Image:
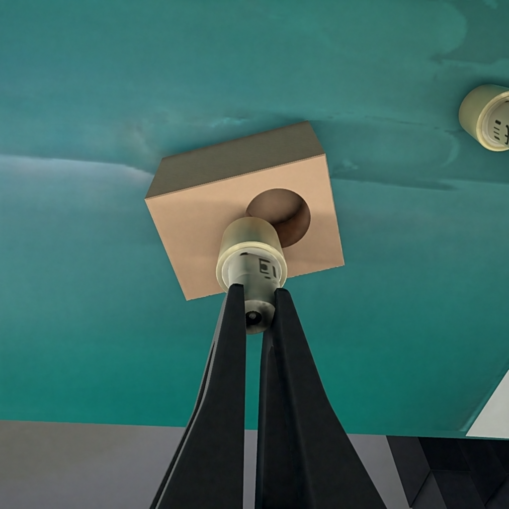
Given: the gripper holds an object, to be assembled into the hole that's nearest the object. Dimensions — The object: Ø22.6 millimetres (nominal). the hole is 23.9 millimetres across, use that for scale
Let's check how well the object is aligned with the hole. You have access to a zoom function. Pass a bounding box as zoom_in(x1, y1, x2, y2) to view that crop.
zoom_in(120, 120, 330, 330)
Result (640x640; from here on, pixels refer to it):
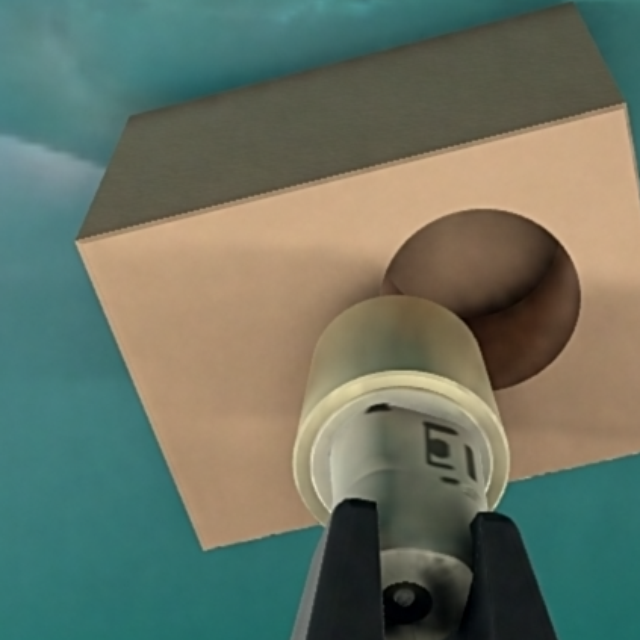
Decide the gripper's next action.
Move the object 10 mm right and 4 mm towards the camera. Then slide it straight in.
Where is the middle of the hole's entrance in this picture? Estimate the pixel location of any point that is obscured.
[480, 304]
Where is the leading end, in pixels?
[397, 371]
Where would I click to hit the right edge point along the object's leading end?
[484, 362]
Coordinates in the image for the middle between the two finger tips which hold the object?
[413, 528]
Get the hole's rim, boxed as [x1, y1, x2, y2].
[379, 208, 581, 392]
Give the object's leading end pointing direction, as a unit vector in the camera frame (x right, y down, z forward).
[-0.03, -0.53, 0.85]
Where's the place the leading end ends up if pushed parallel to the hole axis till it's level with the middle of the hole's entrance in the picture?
[395, 344]
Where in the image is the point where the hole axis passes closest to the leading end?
[484, 330]
